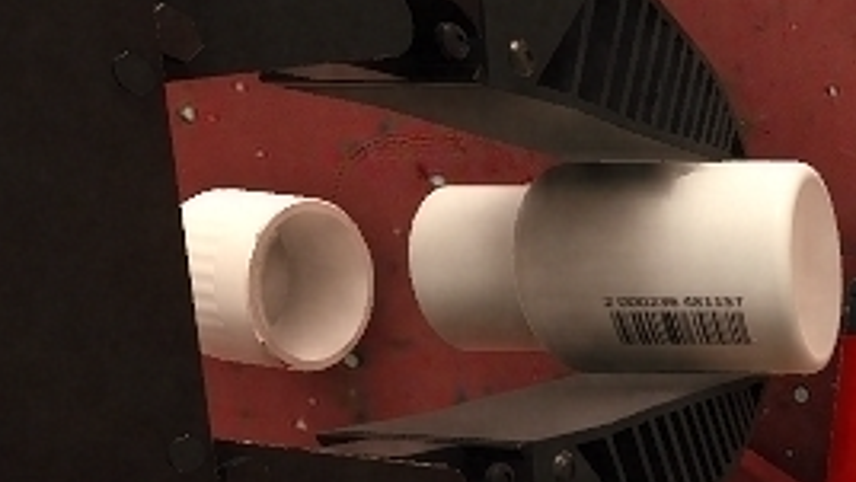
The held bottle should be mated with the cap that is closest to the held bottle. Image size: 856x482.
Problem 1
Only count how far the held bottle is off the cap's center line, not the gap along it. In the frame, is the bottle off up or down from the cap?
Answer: up
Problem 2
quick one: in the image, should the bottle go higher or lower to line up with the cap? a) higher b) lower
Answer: b
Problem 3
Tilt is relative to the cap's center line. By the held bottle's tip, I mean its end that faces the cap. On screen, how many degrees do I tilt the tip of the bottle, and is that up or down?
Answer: 7°, up
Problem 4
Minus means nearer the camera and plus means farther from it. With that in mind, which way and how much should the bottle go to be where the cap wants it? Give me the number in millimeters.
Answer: +16.1 mm
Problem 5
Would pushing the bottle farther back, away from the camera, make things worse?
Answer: No
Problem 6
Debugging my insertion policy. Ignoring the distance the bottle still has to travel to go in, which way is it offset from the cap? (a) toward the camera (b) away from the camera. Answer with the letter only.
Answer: a
